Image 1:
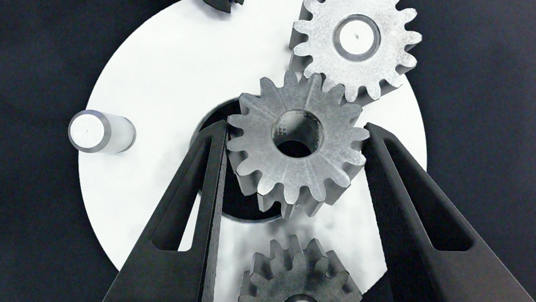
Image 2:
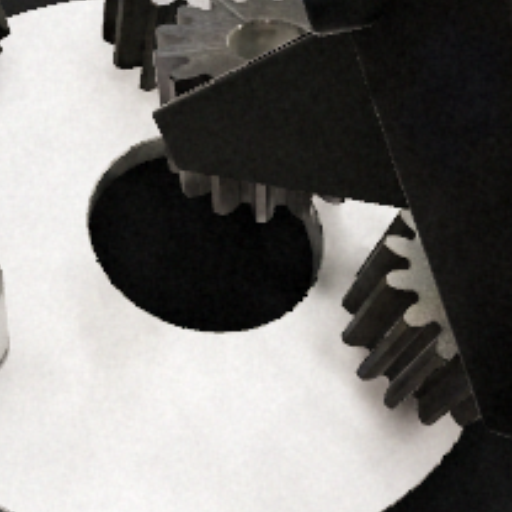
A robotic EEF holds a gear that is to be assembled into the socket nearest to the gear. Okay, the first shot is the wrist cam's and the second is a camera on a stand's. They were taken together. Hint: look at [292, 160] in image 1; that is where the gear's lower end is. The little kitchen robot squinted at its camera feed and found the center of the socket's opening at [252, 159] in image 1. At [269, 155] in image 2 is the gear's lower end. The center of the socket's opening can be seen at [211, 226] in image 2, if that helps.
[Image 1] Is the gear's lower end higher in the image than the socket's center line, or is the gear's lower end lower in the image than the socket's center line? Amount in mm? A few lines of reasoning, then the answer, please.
Leading end at [292, 160], socket at [252, 159]
Gap along the axis ≈ 12.7 mm
Pushed straight in, it lands at [290, 159]
Its miss has a component of 0.3 px up in the image
Scale that way ≈ 2.56 px/mm
Offset = 0.3 / 2.56 = 0.1 mm
Answer: 0.1 mm higher
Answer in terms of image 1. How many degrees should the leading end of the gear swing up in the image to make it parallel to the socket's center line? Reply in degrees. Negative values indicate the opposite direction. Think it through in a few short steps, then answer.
Leading end at [292, 160]
20 mm back along its center line: [295, 140]
If it were straight, that would be at [296, 162]
The difference has a component of 21.4 px up in the image
At about 3.28 px/mm, that's 21.4 / 3.28 = 6.5 mm
Its back end leans asin(6.5 / 20) = 19° that way, so its leading end points down in the image
Answer: 19
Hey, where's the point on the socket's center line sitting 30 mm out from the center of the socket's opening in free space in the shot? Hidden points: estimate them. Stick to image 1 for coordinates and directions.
[247, 162]
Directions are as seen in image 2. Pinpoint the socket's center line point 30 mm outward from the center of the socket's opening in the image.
[241, 134]
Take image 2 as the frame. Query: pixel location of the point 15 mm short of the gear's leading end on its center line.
[269, 93]
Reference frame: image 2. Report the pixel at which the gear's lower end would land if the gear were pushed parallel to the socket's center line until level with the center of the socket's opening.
[256, 190]
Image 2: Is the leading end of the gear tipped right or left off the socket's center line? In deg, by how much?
17 degrees right
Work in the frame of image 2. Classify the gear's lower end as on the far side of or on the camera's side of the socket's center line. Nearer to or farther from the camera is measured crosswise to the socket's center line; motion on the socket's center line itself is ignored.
Far side
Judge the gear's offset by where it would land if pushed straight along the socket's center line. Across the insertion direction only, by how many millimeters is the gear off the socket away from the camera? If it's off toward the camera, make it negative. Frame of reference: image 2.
+13.3 mm
